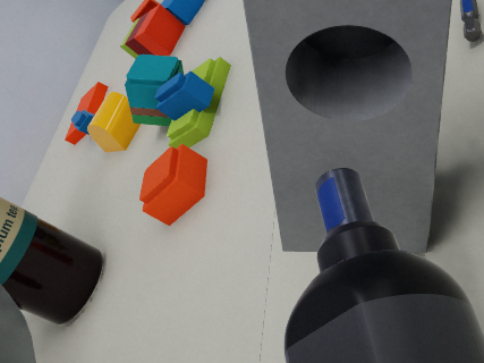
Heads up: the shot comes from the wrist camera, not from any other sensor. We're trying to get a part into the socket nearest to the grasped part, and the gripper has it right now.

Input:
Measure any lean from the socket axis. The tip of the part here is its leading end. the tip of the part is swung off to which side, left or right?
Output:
left
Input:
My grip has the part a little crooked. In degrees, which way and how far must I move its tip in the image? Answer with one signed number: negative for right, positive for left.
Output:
-14°
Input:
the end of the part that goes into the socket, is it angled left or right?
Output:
left
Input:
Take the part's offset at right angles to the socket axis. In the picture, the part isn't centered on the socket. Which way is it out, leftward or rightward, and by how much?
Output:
Leftward, 2.1 mm
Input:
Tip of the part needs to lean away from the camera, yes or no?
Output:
Yes
